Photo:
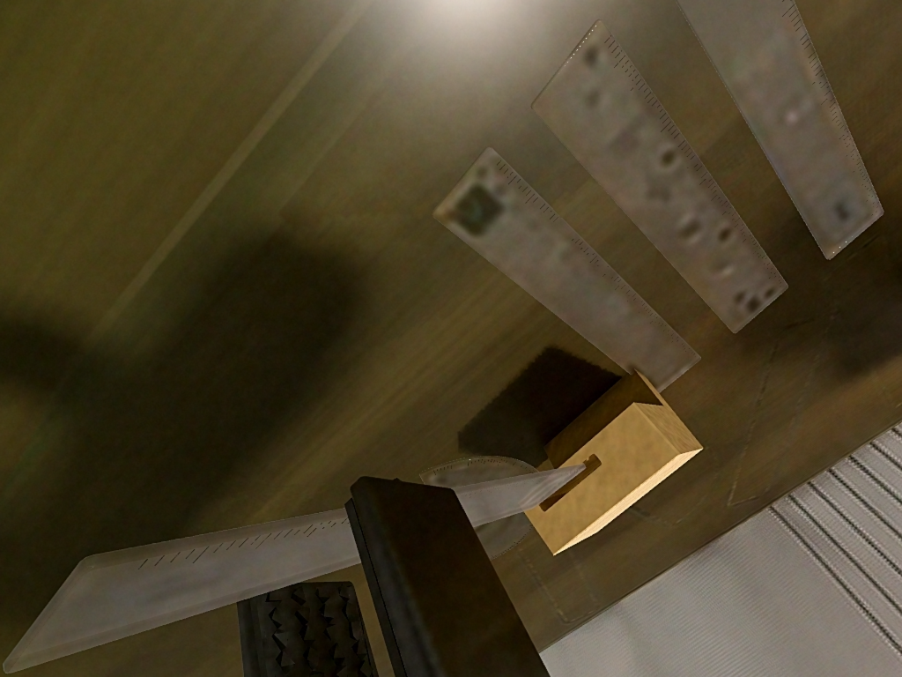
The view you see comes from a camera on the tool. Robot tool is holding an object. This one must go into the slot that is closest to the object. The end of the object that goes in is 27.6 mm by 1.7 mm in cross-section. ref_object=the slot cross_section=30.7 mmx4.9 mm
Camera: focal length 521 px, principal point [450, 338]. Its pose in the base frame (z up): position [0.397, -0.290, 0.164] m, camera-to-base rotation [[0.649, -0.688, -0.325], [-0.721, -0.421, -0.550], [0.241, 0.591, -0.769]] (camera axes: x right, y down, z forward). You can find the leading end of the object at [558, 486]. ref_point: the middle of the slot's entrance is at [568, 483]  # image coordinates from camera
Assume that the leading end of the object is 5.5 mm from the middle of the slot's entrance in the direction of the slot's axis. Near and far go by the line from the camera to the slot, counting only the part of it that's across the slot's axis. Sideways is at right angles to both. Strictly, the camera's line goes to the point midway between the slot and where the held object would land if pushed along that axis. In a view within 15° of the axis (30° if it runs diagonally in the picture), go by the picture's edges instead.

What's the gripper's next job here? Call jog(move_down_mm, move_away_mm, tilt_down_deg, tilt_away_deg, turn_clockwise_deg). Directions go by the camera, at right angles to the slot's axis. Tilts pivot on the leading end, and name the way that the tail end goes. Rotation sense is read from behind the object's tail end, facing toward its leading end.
jog(-0.2, -1.9, 0, -1, -3)
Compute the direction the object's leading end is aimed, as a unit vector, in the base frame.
[0.01, -0.91, -0.41]
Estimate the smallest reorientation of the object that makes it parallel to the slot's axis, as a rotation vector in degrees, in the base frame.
[0, 0, -1]
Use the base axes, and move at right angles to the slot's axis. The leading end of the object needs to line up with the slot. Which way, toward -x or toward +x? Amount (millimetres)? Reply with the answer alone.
1.8 mm +x
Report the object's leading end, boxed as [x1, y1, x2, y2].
[532, 463, 586, 508]
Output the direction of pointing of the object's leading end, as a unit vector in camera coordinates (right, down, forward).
[0.57, 0.13, 0.81]
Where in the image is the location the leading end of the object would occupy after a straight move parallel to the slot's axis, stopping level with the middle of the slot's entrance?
[564, 484]
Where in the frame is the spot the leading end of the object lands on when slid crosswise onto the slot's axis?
[563, 484]
